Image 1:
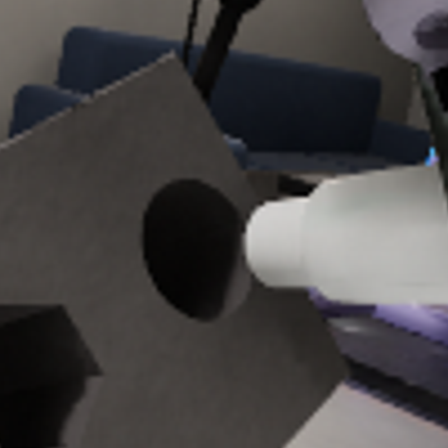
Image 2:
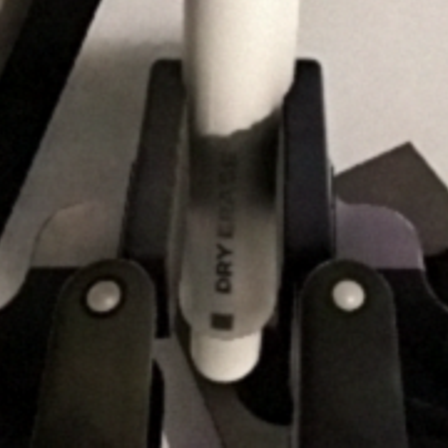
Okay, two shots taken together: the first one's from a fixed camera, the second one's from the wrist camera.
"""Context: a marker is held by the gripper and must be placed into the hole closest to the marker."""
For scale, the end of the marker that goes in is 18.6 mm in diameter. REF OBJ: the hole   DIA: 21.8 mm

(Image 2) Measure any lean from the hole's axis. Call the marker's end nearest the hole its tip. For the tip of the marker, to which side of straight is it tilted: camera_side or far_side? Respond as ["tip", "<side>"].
["tip", "camera_side"]
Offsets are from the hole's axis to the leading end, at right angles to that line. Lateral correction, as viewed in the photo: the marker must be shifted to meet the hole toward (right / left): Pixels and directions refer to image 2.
Right
